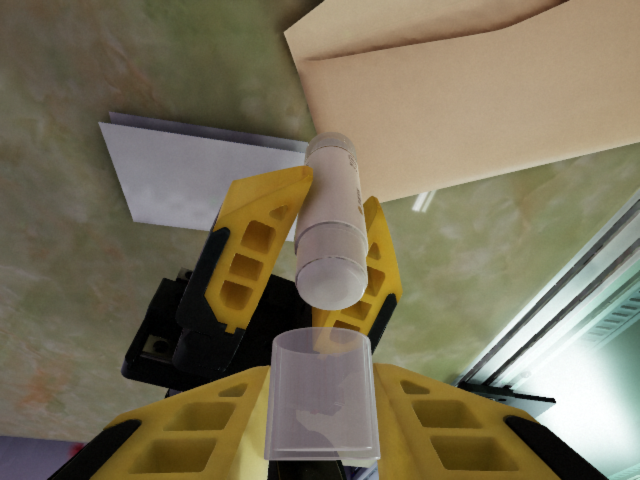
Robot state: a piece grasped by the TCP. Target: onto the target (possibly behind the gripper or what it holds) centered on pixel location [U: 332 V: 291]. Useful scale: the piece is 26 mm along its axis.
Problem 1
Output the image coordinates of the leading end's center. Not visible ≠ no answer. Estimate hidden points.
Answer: (321, 342)

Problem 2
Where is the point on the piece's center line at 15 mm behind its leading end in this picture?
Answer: (321, 404)

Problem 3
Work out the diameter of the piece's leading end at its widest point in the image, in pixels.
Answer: 97 px

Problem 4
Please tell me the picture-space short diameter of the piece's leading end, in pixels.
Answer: 28 px

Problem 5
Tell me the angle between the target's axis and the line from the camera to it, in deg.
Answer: 48.4°

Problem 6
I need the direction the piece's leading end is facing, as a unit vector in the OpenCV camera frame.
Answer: [0.00, -0.84, 0.54]

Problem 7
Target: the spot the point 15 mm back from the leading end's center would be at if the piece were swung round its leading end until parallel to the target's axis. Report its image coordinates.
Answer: (321, 398)

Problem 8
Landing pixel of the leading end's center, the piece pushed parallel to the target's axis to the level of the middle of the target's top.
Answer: (321, 293)

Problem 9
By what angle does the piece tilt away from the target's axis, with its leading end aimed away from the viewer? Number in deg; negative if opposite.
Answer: -17.7

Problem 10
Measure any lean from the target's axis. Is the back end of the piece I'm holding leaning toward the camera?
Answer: No.
